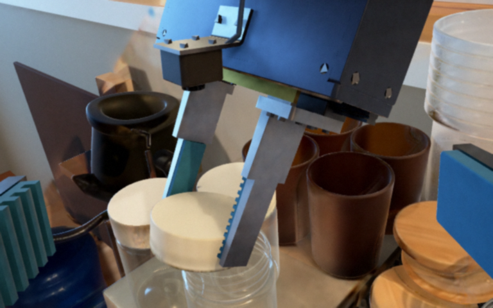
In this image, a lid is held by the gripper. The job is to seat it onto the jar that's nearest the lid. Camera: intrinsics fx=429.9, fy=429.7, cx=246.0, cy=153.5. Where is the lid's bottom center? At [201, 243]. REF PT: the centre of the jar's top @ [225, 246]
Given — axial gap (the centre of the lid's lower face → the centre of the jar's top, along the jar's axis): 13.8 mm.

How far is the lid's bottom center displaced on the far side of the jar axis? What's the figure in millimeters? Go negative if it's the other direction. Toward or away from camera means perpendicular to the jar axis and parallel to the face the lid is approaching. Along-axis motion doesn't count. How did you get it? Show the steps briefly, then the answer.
Bottom at [201, 243], jar at [225, 246]
Gap along the axis ≈ 13.8 mm
Pushed straight on, it lands at [204, 260]
Its miss has a component of 10.2 px closer to the camera
Scale that way ≈ 1.09 px/mm
Offset = 10.2 / 1.09 = 9.4 mm
=> -9.4

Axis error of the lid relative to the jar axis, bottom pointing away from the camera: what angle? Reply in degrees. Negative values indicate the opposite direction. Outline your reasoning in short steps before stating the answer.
If it were straight, the lid would be seen about 49° from end-on
It's seen about 59° from end-on
Its back end leans 59 - 49 = 10° farther from the camera, so its bottom points closer to the camera
=> -10

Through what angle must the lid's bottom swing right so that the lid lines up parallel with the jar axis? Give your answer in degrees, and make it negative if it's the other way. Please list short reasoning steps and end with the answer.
Bottom at [201, 243]
20 mm back along its center line: [203, 213]
If it were straight, that would be at [197, 216]
The difference has a component of 6.5 px right
At about 1.73 px/mm, that's 6.5 / 1.73 = 3.8 mm
Its back end leans asin(3.8 / 20) = 11° that way, so its bottom points left
=> 11

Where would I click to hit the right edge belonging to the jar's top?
[268, 238]

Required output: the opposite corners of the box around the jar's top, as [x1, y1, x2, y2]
[182, 218, 268, 278]

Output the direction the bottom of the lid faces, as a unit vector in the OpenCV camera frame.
[-0.09, 0.94, 0.32]

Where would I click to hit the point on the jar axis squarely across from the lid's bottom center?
[223, 229]

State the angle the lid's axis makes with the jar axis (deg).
14
